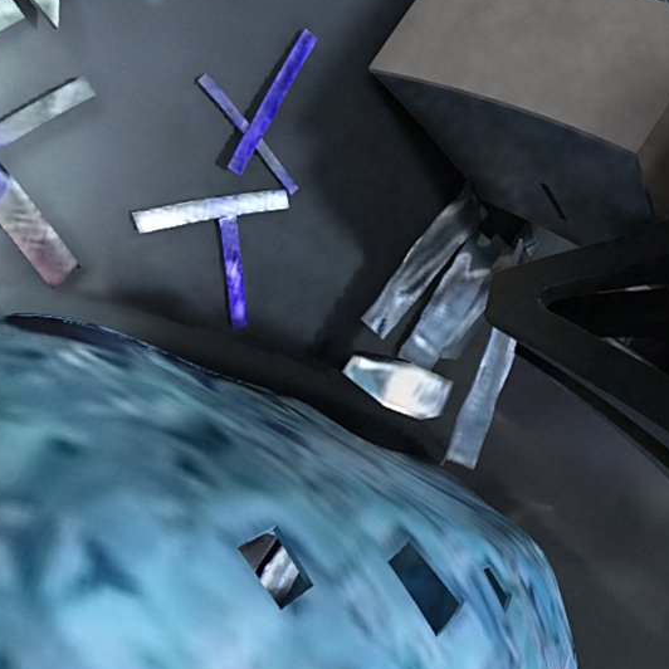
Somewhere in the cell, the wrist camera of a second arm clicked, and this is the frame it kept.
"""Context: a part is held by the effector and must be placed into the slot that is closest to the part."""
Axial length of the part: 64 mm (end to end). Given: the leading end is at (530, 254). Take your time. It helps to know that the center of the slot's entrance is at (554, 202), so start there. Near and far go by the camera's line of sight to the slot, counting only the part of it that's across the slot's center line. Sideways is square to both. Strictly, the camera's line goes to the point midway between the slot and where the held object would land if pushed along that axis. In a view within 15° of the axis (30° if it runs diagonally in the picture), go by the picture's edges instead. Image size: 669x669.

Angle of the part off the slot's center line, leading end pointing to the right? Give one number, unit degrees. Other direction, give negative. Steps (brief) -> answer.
Leading end at (530, 254)
50 mm back along its center line: (476, 419)
If it were straight, that would be at (432, 397)
The difference has a component of 47.3 px to the right
At about 4.0 px/mm, that's 47.3 / 4.0 = 11.8 mm
Its tail end leans asin(11.8 / 50) = 14° that way, so its leading end points to the left
Final answer: -14
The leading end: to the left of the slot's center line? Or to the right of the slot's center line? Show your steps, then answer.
Leading end at (530, 254), slot at (554, 202)
Gap along the axis ≈ 17.7 mm
Pushed straight in, it lands at (562, 208)
Its miss has a component of 9.8 px to the right
Scale that way ≈ 4.09 px/mm
Offset = 9.8 / 4.09 = 2.4 mm
Final answer: right
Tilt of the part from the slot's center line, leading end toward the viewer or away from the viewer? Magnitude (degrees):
away, 9°
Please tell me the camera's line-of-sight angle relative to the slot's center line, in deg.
69°
